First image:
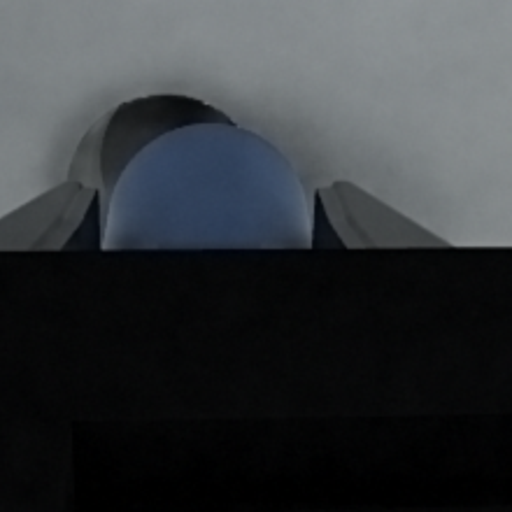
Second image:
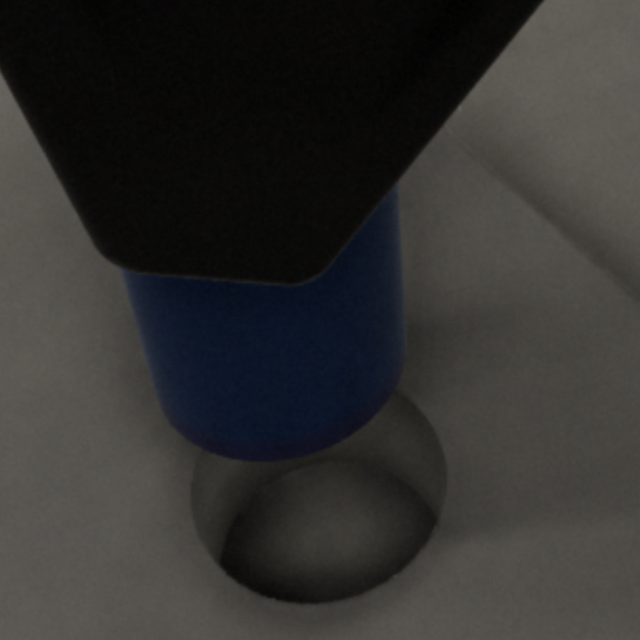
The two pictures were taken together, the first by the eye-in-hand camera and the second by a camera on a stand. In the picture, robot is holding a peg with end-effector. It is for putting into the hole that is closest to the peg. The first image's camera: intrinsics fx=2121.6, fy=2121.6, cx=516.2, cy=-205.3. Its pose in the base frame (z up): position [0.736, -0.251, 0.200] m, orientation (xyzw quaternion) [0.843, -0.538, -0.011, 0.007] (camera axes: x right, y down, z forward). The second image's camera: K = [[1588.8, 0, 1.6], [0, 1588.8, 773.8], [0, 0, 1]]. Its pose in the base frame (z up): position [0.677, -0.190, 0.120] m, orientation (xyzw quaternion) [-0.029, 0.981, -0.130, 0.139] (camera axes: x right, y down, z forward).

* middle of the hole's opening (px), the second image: (316, 485)
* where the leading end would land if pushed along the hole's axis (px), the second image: (290, 423)
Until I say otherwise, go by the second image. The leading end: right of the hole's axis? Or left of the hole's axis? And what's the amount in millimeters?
left, 0.9 mm
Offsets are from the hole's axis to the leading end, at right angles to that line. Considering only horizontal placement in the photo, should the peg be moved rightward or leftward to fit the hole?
It should be moved rightward.
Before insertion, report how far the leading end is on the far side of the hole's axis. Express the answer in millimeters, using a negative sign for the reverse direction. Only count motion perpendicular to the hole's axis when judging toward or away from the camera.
5.0
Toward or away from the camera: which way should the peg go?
Toward the camera
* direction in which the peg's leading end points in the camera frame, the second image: [0.27, 0.40, 0.88]
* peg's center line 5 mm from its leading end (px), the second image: (268, 309)
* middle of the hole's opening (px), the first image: (165, 193)
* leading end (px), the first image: (208, 218)
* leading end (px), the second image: (278, 361)
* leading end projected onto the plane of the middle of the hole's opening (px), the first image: (224, 196)
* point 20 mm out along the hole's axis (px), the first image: (118, 249)
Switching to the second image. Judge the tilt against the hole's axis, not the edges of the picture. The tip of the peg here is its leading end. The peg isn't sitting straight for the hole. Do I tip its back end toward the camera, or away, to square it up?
Toward
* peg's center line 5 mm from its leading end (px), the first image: (207, 235)
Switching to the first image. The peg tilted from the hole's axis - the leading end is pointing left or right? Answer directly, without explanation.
left
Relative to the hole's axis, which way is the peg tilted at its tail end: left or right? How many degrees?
right, 8°
